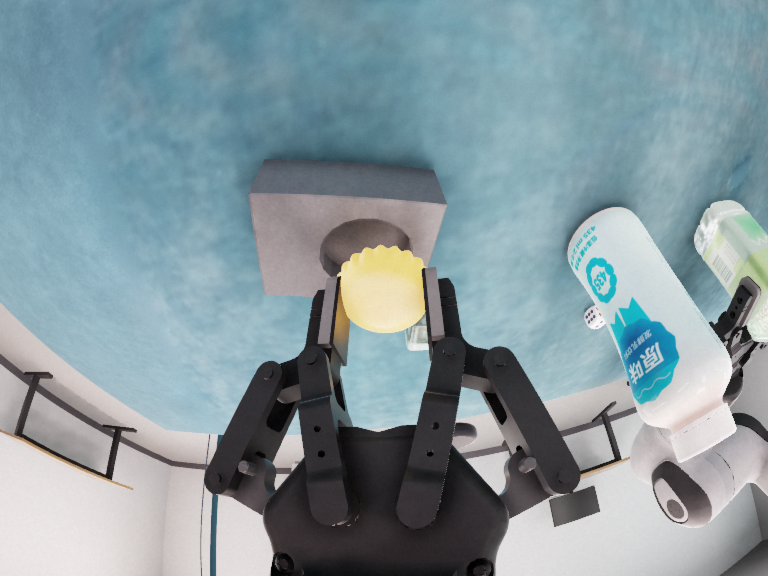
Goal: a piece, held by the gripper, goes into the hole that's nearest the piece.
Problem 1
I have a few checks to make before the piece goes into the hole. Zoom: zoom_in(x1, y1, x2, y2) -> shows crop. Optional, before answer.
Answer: zoom_in(270, 160, 520, 410)
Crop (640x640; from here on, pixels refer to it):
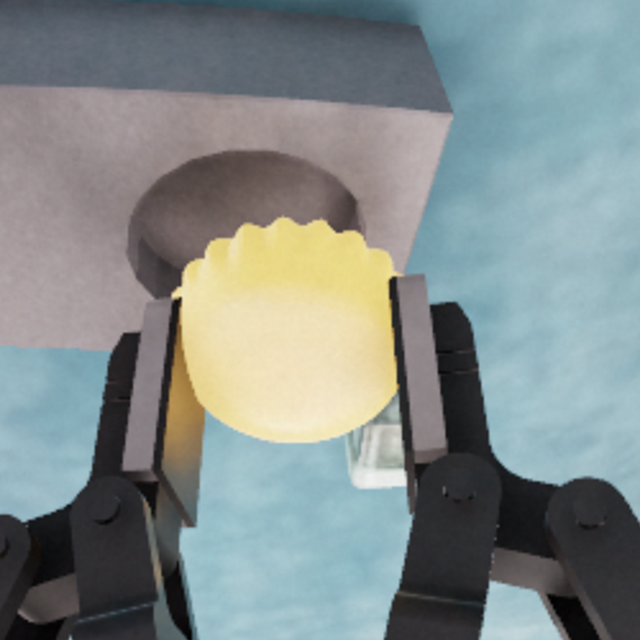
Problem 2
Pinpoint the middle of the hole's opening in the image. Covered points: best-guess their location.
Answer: (246, 246)
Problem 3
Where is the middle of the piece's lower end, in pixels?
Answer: (294, 311)
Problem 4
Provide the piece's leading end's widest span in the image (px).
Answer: 229
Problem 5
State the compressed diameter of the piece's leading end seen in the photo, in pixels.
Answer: 180
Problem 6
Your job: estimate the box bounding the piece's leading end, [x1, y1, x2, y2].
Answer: [180, 214, 409, 394]
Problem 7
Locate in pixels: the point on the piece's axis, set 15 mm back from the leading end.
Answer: (292, 363)
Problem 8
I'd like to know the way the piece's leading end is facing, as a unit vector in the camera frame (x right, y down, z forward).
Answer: [0.03, -0.63, 0.77]
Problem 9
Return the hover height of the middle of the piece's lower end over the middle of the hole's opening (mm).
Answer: 15.5
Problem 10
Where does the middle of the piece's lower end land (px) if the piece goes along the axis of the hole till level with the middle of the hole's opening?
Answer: (289, 256)
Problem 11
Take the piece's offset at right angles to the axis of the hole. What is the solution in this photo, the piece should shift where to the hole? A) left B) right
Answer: A
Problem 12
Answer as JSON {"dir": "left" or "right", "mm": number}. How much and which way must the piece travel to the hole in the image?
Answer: {"dir": "left", "mm": 8.6}
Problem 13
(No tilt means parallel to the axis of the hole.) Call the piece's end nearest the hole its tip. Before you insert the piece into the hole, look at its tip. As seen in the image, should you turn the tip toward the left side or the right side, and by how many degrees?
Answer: The left side, 6 degrees
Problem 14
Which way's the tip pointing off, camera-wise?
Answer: Away from the camera.
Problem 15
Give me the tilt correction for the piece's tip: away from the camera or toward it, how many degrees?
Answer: Toward the camera, 9°
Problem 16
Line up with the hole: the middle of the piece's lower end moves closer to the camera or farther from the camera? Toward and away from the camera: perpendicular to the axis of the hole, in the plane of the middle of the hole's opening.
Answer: closer
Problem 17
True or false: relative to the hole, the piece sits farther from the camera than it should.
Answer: True
